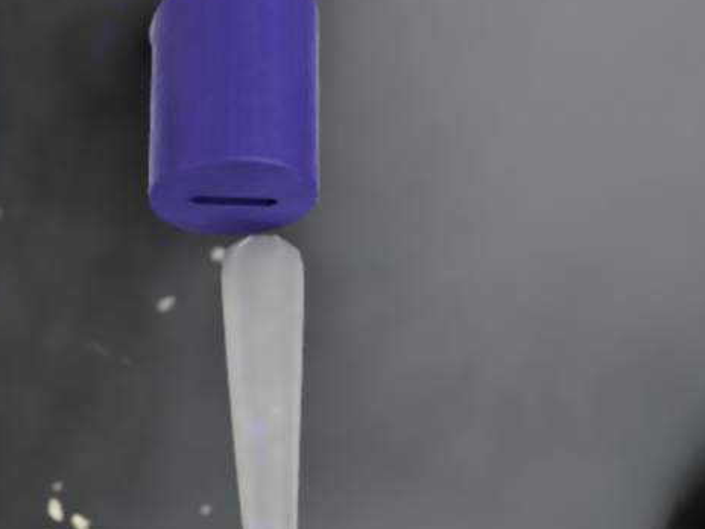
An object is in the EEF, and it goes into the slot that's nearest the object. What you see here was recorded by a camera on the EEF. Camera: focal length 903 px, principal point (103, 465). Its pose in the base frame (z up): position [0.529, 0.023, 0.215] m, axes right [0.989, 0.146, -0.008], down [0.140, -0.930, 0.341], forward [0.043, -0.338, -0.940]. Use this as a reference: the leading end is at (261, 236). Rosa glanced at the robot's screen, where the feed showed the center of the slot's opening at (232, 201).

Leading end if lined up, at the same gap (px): (232, 215)
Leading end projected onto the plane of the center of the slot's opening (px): (261, 222)
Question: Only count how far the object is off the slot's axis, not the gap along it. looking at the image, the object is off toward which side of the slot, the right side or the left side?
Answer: the right side
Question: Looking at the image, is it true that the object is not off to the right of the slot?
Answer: No
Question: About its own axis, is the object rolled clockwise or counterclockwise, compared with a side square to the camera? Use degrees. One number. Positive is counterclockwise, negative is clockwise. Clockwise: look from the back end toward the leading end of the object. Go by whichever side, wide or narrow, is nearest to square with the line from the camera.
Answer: -11
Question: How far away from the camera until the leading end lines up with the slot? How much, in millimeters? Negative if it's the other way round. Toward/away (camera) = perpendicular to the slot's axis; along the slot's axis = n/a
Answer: -10
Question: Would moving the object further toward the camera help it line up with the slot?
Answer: Yes
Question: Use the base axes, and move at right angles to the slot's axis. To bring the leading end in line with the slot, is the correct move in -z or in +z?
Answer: +z
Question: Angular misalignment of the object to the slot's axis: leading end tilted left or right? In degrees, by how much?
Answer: Left, 2°
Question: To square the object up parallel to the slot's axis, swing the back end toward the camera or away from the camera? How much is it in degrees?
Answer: Away, 1°
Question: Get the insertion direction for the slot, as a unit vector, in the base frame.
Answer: [-0.10, 0.87, -0.49]
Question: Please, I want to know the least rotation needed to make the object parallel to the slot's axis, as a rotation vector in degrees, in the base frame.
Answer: [2, 0, -1]
